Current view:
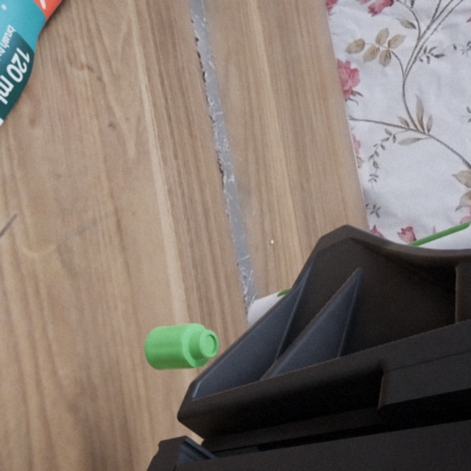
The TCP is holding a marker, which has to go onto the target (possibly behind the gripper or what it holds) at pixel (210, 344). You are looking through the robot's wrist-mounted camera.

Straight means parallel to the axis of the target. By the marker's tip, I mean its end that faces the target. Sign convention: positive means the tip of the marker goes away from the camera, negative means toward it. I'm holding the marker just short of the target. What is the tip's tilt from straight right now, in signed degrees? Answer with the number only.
12
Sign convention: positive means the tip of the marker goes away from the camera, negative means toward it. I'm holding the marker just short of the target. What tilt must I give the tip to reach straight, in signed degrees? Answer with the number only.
-12
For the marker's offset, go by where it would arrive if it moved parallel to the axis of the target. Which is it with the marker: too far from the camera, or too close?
Too far from the camera, 4 mm.
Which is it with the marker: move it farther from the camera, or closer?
Move it closer to the camera, 4 mm.
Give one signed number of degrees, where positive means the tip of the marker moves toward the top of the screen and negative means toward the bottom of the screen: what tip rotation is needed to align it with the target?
7
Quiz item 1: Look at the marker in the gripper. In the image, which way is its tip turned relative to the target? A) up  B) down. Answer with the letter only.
B
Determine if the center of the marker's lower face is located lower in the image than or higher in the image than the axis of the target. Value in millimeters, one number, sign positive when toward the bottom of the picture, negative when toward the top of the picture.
-5
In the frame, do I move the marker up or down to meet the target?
down
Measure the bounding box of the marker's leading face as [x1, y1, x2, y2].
[246, 299, 284, 347]
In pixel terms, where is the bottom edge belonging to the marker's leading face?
(270, 347)
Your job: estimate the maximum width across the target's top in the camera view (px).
29 px
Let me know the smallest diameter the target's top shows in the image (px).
19 px
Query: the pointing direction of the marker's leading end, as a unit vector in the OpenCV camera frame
[-0.60, 0.33, 0.73]
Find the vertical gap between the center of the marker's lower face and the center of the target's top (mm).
23 mm
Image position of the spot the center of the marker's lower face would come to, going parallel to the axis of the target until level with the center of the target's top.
(216, 328)
